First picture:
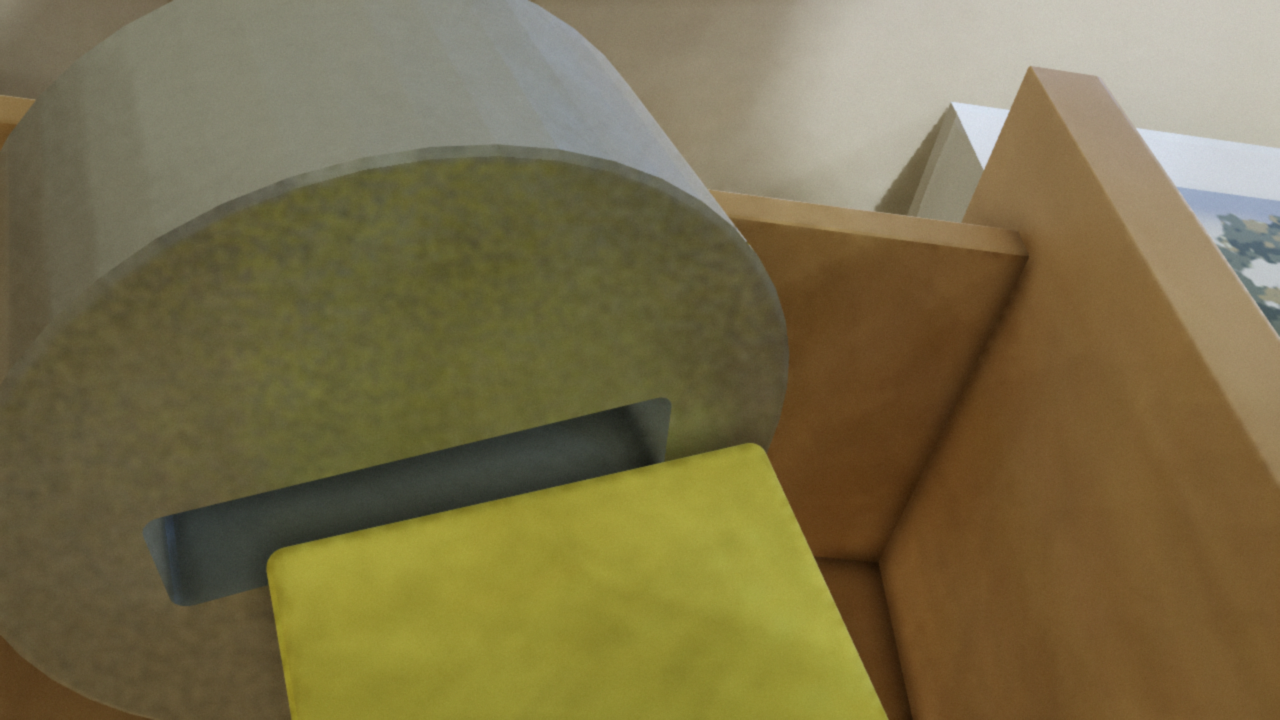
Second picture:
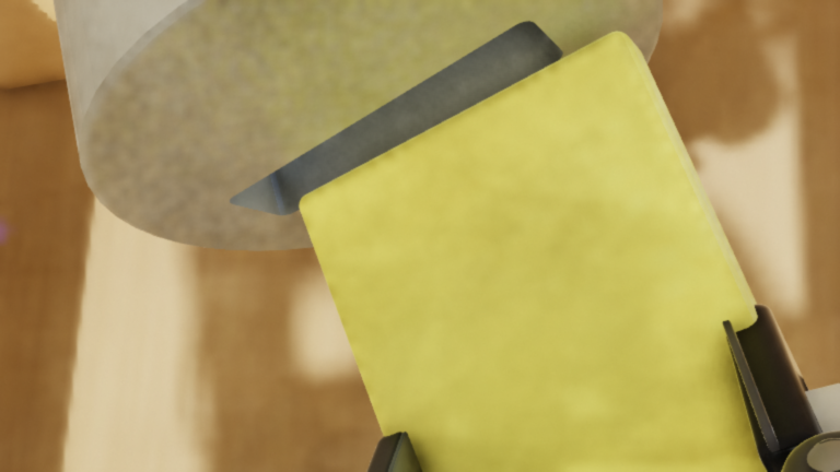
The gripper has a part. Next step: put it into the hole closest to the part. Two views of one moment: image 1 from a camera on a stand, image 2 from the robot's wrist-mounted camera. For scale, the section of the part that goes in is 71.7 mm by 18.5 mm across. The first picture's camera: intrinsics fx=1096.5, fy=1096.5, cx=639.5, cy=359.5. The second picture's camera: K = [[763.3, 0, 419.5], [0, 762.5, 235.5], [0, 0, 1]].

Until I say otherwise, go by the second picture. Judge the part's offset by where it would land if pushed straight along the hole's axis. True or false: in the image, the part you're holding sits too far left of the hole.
False
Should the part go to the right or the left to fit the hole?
It should go to the left.
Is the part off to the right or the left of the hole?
It's off to the right.
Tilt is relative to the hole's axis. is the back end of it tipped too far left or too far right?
right
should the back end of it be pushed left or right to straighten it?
left
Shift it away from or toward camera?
Away
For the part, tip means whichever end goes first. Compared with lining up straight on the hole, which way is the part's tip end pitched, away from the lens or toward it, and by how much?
Toward the lens, 12°
